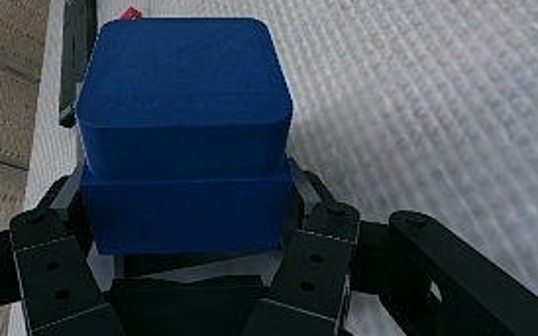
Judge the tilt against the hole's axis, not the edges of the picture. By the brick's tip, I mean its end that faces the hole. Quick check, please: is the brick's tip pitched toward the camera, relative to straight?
Yes
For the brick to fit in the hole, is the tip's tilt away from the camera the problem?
No
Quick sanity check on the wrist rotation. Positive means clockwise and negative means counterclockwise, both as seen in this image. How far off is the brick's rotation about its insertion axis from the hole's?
9°
